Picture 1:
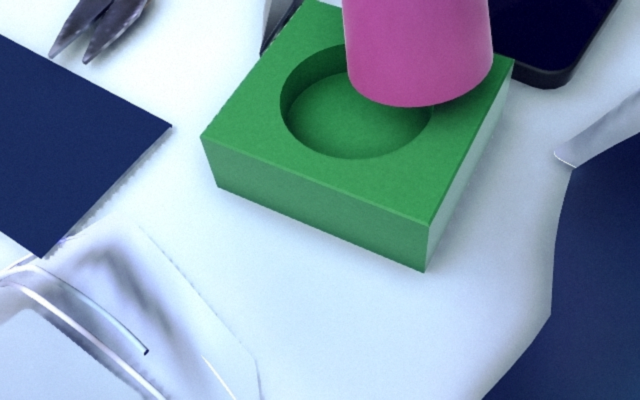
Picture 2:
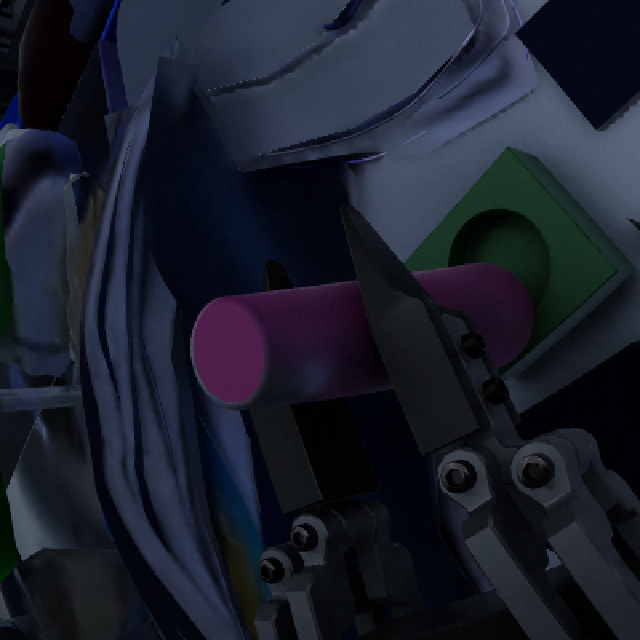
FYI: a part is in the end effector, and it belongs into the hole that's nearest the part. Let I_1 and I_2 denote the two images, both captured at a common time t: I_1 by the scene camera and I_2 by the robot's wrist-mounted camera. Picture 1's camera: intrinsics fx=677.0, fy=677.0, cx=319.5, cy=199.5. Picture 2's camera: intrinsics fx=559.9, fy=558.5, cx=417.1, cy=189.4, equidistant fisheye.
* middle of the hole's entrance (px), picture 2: (496, 267)
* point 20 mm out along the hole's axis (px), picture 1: (354, 45)

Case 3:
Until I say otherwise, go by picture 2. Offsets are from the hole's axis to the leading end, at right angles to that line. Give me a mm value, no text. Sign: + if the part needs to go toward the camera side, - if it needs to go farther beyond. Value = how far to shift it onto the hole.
4.3

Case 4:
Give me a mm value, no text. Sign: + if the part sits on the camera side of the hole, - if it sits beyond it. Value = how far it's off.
-4.3
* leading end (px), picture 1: (419, 61)

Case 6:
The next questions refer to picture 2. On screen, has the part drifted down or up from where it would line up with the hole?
Down

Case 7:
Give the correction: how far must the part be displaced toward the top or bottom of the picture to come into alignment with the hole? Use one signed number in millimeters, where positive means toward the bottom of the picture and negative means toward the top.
-17.6 mm
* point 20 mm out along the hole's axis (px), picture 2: (468, 268)

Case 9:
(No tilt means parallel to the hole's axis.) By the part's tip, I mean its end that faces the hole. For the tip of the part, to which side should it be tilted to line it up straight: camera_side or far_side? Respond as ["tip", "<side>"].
["tip", "camera_side"]

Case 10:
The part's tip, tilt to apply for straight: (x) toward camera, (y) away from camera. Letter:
x
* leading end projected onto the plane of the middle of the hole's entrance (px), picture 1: (417, 82)
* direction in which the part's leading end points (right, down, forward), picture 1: [0.19, 0.68, 0.71]
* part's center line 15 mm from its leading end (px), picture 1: (414, 13)
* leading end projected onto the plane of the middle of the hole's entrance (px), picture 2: (492, 314)
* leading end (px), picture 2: (480, 316)
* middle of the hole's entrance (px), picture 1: (356, 97)

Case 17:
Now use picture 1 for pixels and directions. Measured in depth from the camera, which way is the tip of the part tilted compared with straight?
Toward the camera
